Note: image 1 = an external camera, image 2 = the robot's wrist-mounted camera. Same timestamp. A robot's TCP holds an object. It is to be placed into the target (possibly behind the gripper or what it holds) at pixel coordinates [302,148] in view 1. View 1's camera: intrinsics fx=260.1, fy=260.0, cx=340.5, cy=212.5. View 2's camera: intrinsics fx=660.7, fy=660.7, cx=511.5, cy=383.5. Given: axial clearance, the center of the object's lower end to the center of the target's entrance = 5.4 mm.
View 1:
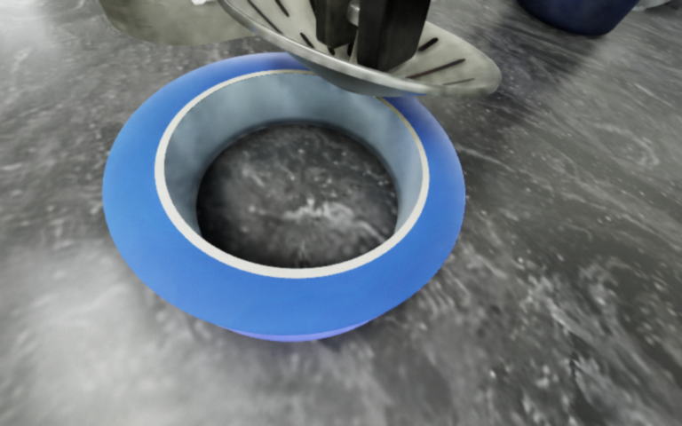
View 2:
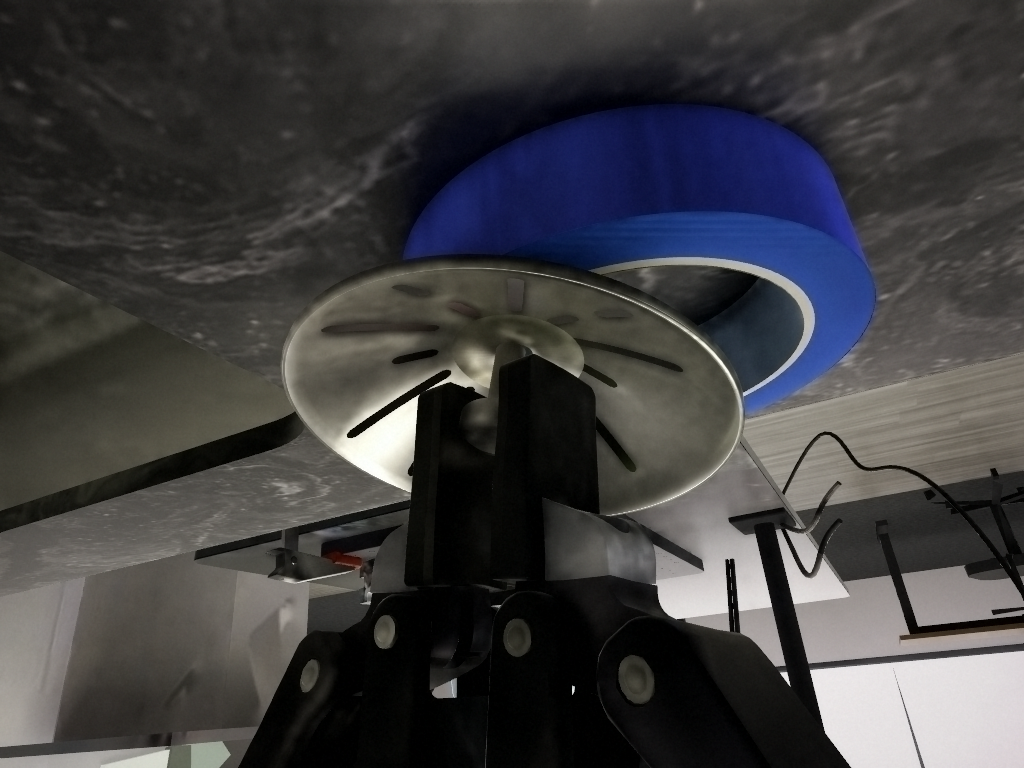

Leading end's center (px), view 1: (353,81)
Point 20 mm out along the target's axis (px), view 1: (303,90)
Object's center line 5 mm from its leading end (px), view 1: (357,66)
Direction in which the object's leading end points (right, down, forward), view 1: [-0.24, 0.66, 0.72]
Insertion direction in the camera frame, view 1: [-0.13, 0.50, 0.86]
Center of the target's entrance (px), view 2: (631,364)
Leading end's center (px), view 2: (519,351)
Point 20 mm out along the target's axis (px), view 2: (644,443)
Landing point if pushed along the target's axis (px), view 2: (517,328)
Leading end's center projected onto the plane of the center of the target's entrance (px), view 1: (351,94)
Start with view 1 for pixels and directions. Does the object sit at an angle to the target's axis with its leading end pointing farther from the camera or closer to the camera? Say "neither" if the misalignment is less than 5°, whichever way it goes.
Closer
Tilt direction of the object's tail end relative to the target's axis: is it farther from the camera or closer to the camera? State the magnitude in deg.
Farther, 12°
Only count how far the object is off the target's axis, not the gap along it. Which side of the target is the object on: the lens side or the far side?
the far side
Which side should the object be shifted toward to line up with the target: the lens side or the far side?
the lens side
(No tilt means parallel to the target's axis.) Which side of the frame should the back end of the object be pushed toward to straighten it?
Left
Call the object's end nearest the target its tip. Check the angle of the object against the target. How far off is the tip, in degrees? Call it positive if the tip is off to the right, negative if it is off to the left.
-6°
